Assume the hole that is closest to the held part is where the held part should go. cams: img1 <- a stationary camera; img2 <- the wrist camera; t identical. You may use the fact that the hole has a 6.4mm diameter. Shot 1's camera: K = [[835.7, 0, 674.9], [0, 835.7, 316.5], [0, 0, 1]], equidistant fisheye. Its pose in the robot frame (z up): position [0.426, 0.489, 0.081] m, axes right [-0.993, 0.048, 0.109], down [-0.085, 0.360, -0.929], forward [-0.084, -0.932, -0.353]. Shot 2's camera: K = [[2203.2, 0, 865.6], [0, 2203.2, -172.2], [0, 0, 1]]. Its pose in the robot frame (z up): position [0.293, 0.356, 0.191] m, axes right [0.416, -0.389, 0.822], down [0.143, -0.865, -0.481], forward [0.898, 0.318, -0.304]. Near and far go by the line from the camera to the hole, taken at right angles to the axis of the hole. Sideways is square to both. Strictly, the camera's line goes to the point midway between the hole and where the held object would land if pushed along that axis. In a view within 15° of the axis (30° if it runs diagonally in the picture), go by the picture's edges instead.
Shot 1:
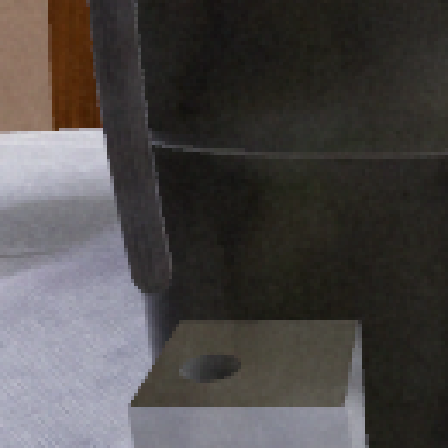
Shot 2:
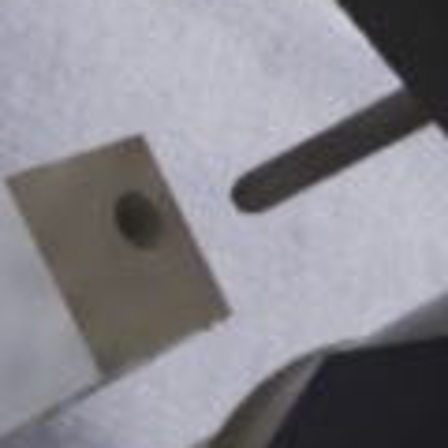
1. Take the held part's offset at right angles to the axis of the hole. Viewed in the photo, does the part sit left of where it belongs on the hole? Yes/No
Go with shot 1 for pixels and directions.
Yes
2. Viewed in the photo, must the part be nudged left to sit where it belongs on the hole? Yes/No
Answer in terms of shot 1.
No
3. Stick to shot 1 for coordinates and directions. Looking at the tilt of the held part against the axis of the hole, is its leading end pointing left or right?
Right
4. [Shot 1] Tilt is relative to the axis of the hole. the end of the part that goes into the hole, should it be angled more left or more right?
left
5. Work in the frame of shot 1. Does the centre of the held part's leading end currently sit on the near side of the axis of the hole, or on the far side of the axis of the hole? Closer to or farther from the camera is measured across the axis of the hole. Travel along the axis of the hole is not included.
Far side
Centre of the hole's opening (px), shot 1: [210, 367]
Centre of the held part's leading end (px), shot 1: [155, 289]
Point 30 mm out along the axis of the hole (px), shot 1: [194, 59]
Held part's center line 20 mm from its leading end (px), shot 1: [120, 89]
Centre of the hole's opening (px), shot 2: [139, 220]
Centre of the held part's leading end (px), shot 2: [240, 200]
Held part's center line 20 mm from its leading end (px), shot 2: [403, 112]
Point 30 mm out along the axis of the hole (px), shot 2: [366, 86]
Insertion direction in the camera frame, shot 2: [-0.82, 0.48, 0.30]
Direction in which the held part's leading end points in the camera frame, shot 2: [-0.87, 0.47, 0.18]
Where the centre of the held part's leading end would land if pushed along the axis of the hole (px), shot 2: [187, 230]
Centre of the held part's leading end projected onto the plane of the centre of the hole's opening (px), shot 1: [163, 356]
